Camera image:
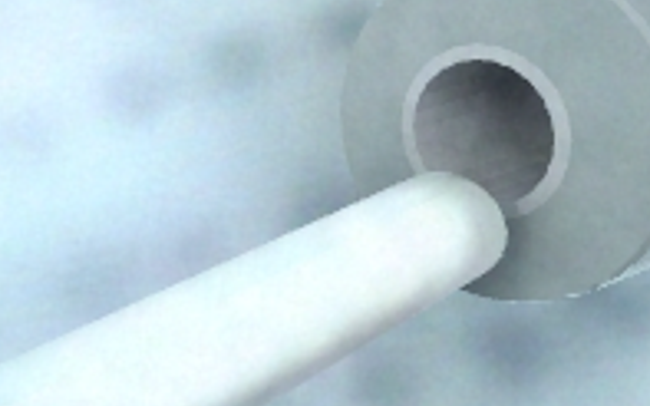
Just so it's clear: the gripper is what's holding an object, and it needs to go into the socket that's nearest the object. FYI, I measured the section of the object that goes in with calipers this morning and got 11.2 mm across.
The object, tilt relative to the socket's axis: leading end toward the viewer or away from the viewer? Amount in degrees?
1.3° away
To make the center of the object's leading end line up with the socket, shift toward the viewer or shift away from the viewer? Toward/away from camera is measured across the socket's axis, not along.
Toward
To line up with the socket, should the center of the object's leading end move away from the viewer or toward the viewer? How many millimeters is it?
1.5 mm toward
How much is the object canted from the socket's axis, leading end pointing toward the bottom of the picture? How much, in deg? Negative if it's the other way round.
-6.9
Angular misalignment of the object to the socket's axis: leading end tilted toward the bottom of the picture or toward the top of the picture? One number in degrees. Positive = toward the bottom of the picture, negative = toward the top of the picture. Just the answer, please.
-6.9
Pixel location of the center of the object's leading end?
(458, 218)
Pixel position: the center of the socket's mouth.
(478, 134)
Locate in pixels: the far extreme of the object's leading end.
(413, 231)
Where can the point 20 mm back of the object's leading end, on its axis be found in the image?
(294, 307)
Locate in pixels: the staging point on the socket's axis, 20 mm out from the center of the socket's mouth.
(301, 188)
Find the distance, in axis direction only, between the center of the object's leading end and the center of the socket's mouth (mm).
4.1
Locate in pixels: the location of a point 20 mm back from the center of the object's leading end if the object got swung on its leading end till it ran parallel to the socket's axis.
(279, 280)
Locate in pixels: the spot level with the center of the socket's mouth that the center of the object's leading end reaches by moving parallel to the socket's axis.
(492, 207)
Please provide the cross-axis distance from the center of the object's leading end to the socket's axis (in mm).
6.8
